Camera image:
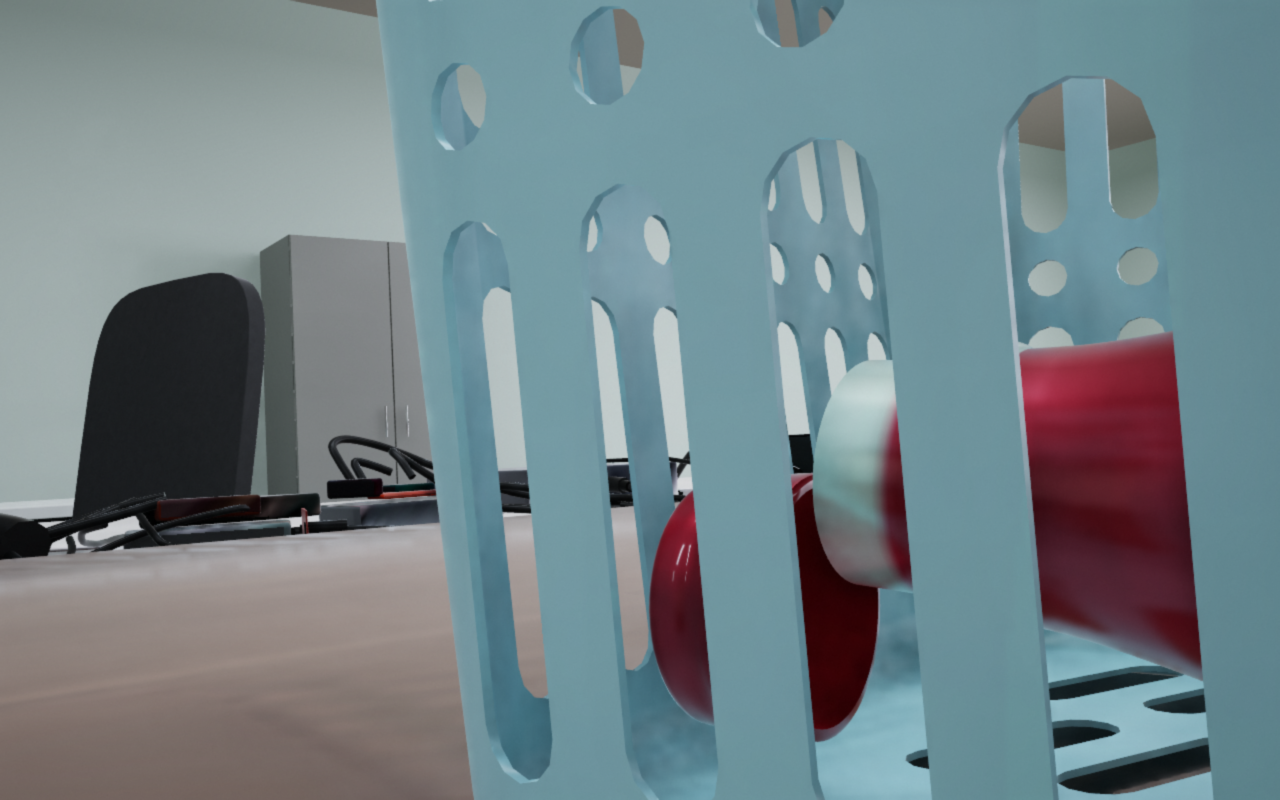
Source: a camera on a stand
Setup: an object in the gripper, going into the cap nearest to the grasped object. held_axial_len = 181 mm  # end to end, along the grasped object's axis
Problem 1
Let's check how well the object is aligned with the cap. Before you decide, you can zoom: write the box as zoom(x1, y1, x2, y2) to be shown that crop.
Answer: zoom(580, 70, 1280, 770)
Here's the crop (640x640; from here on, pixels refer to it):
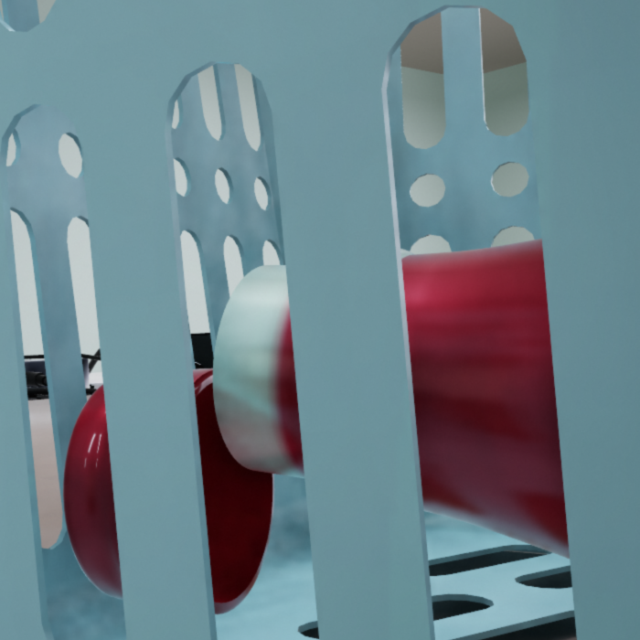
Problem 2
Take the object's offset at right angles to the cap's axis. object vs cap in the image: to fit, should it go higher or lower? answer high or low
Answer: low
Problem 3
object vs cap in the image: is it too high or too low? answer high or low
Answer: high
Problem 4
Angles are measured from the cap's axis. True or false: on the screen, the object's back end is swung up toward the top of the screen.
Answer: False
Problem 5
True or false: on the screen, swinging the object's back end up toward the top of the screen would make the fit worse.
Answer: False
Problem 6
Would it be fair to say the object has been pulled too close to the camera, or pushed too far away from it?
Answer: pushed
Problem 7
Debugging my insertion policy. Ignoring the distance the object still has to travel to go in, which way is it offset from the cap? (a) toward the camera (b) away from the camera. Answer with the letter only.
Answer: b
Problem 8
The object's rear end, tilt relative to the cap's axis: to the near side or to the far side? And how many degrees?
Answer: 3° to the near side
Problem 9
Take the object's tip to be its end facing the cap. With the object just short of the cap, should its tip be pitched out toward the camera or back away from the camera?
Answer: Out toward the camera
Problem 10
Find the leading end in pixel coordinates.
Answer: (266, 367)
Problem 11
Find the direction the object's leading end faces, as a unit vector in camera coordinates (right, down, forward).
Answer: [-0.76, -0.03, 0.65]
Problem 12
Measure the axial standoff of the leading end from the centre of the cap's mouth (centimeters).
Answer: 0.3
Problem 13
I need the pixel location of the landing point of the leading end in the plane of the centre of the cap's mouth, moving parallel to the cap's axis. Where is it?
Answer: (246, 368)
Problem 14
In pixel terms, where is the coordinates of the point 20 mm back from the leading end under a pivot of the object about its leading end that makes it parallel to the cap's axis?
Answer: (411, 363)
